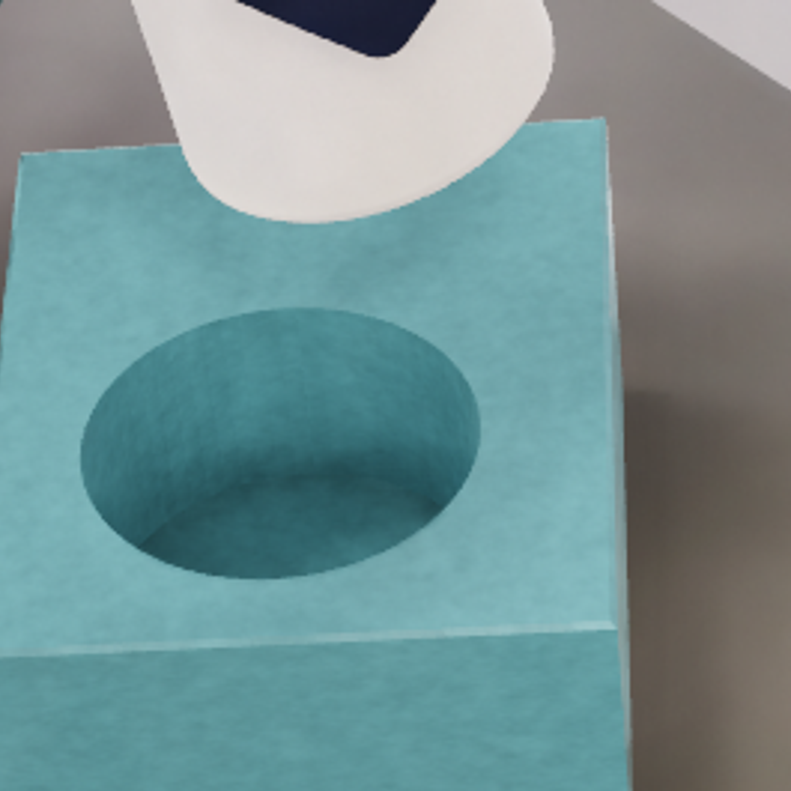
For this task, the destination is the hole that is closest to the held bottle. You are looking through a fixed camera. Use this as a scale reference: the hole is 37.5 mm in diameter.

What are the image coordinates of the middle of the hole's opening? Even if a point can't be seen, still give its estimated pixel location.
[279, 439]
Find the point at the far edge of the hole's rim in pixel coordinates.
[266, 309]
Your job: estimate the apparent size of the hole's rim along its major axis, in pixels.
402 px
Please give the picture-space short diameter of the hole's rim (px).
267 px
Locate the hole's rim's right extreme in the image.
[479, 415]
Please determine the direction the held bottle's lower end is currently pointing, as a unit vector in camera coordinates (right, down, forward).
[0.33, 0.68, 0.66]
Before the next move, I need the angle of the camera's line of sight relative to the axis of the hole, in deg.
48°
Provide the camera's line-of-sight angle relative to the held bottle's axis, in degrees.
54°
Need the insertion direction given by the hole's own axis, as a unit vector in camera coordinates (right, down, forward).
[0.13, 0.70, 0.70]
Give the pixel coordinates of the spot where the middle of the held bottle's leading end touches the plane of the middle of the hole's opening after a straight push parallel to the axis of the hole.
[399, 370]
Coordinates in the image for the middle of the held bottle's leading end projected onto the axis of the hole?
[244, 171]
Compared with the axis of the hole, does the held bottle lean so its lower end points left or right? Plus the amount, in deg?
right, 12°
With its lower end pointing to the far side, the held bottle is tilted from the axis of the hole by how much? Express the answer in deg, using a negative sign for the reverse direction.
-2
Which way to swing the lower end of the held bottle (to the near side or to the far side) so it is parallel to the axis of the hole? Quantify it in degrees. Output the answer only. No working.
far side, 2°
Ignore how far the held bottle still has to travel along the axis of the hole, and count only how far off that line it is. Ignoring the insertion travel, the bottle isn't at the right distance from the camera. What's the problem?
It's too far from the camera.
